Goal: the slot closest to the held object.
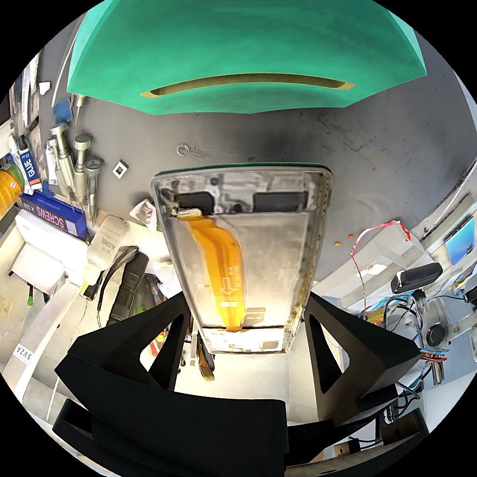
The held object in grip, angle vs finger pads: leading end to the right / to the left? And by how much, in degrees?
1° left
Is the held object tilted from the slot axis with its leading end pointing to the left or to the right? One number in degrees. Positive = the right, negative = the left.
0
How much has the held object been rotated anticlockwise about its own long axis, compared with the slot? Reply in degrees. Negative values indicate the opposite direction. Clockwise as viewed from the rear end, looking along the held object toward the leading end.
-1
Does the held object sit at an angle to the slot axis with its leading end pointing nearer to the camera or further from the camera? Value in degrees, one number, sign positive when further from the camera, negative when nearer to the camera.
-9
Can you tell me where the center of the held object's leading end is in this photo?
(239, 163)
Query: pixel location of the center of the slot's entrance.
(246, 78)
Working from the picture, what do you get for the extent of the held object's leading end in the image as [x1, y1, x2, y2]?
[154, 160, 329, 172]
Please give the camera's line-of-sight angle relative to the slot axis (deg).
65
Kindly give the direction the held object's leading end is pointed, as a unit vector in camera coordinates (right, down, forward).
[-0.06, -0.83, -0.55]
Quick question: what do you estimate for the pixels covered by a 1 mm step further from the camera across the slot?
1.0
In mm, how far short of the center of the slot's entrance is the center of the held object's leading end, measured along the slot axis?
34.3 mm
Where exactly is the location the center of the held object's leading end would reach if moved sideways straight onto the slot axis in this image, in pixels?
(251, 162)
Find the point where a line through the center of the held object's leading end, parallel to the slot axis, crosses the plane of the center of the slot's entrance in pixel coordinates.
(234, 78)
